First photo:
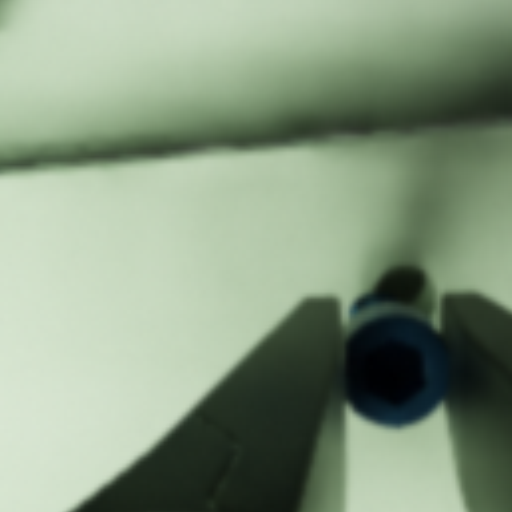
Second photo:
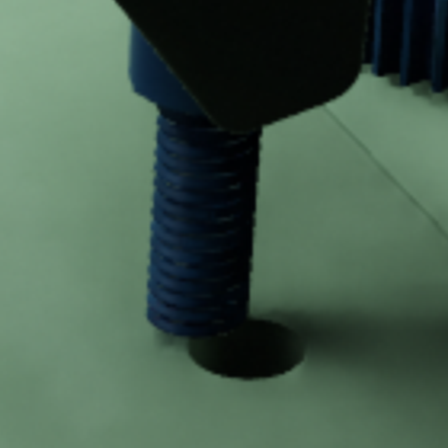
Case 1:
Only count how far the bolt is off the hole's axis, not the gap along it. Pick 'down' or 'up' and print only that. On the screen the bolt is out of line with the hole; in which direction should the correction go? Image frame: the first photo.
up
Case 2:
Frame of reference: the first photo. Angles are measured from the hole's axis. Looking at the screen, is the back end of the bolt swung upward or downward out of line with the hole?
upward
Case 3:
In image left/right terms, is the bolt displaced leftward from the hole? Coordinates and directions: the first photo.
Yes
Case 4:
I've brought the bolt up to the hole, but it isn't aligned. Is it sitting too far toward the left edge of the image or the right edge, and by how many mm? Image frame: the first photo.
The left edge, 4.2 mm
